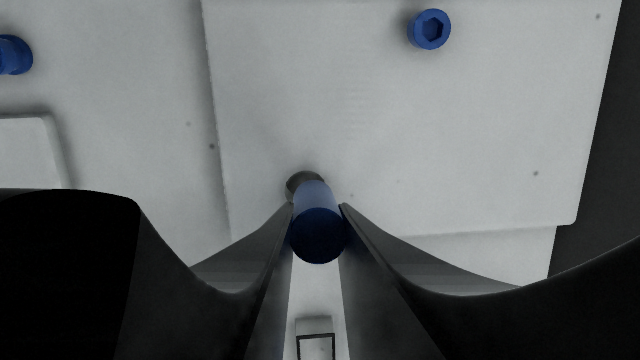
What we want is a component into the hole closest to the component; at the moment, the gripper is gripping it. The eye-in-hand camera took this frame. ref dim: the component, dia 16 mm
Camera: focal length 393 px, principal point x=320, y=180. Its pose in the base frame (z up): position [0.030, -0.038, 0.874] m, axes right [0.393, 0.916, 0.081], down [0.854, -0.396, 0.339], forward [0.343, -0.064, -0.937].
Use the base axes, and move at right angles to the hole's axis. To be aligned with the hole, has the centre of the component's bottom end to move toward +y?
No

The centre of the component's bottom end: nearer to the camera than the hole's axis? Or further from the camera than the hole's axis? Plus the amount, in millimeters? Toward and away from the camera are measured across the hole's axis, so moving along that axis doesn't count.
Further, 2.3 mm

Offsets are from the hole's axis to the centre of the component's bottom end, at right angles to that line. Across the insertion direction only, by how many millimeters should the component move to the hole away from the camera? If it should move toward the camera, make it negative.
-2.3 mm

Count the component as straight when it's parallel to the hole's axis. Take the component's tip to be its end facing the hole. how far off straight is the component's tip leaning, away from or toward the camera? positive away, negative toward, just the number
+11°

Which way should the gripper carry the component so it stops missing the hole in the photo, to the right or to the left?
It should carry it to the left.

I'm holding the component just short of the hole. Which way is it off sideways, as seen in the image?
Right.

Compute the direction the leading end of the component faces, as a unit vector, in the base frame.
[0.19, -0.04, -0.98]

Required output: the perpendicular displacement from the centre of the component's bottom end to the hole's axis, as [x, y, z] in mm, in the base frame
[-3.0, -1.9, 0.0]

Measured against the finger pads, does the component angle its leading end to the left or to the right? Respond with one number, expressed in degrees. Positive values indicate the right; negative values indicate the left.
0

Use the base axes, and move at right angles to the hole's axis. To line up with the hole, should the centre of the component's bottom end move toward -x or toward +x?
-x
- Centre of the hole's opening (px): x=305, y=190
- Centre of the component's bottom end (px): x=313, y=199
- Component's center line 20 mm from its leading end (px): x=315, y=211
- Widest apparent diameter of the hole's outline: 42 px
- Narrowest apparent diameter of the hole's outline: 38 px
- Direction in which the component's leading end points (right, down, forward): [-0.04, -0.15, 0.99]
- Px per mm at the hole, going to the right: 2.5
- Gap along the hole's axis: 4.6 mm
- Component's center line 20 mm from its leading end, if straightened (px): x=317, y=221
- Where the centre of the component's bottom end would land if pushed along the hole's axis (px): x=312, y=195
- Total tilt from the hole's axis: 11 degrees
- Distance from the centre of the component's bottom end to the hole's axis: 3.5 mm
